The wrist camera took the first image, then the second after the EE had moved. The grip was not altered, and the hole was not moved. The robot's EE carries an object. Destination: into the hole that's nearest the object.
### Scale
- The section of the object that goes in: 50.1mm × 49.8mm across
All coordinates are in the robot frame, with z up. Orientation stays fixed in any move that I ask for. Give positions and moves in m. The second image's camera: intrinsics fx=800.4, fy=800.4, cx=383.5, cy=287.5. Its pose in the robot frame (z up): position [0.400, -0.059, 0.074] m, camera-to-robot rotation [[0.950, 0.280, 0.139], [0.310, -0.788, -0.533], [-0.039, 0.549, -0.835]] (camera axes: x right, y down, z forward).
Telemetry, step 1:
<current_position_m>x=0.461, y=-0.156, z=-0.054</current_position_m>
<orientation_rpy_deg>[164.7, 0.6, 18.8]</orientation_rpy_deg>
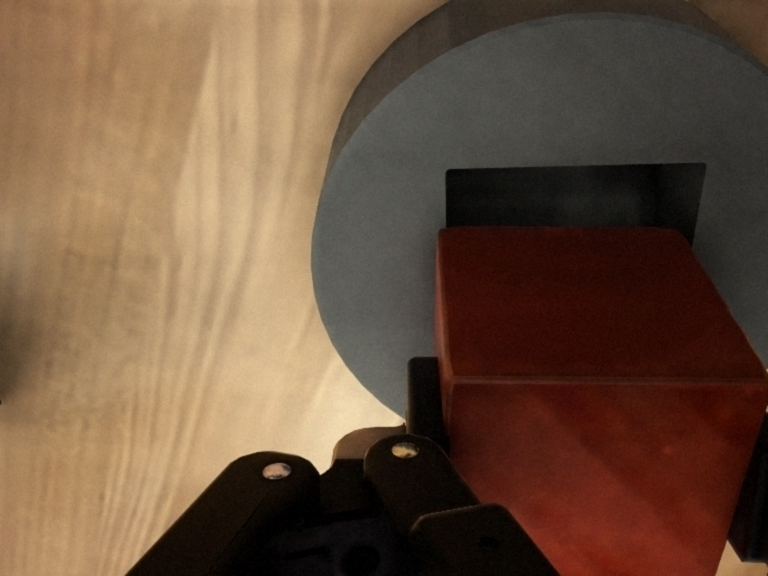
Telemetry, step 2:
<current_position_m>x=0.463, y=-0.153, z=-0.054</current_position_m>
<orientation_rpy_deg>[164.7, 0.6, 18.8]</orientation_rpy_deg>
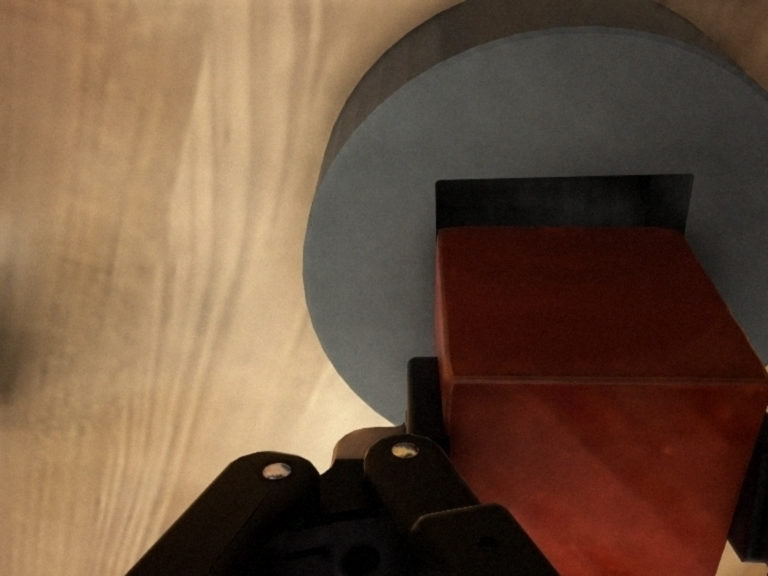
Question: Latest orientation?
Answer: [164.7, 0.6, 18.8]
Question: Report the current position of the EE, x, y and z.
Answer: x=0.463, y=-0.153, z=-0.054
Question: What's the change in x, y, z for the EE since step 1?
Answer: x=0.002, y=0.003, z=0.000
